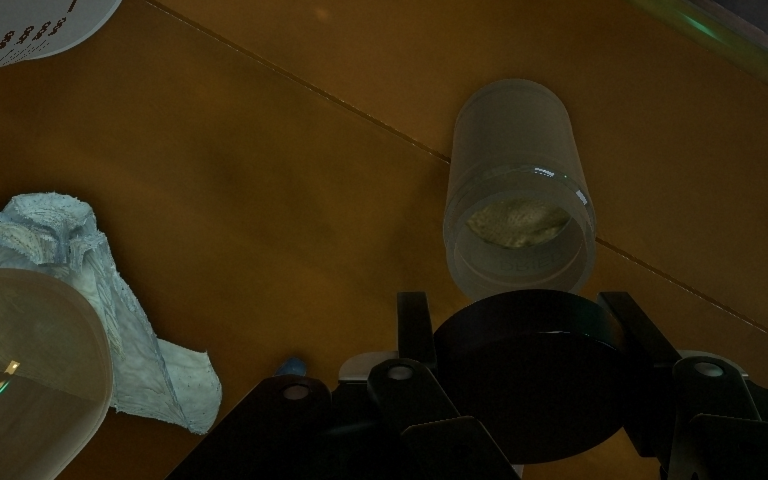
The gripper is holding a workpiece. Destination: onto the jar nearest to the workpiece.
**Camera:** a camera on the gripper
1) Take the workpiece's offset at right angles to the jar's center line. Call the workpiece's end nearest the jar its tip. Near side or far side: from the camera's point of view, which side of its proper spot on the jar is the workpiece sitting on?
Far side
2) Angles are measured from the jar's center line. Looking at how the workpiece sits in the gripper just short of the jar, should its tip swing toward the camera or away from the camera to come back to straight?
Its tip should swing 10° away from the camera.
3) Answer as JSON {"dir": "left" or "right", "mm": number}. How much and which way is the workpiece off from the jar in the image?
{"dir": "left", "mm": 1.0}
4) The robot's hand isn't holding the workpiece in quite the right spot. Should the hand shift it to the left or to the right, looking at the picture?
It should shift it to the right.
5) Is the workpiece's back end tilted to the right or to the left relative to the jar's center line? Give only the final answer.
Right
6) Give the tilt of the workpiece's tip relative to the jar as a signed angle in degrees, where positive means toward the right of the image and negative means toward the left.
-6°
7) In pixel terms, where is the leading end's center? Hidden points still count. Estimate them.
(522, 361)
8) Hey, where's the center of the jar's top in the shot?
(519, 255)
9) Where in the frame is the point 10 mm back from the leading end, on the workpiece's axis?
(530, 397)
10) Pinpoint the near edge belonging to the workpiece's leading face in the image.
(519, 288)
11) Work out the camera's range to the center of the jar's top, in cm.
18.6 cm
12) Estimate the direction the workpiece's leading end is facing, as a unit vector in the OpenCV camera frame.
[0.00, -0.63, 0.77]
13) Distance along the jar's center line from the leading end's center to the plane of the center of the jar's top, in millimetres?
36.7 mm
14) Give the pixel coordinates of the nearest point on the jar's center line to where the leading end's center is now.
(526, 344)
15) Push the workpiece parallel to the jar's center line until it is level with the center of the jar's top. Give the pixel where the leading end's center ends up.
(517, 270)
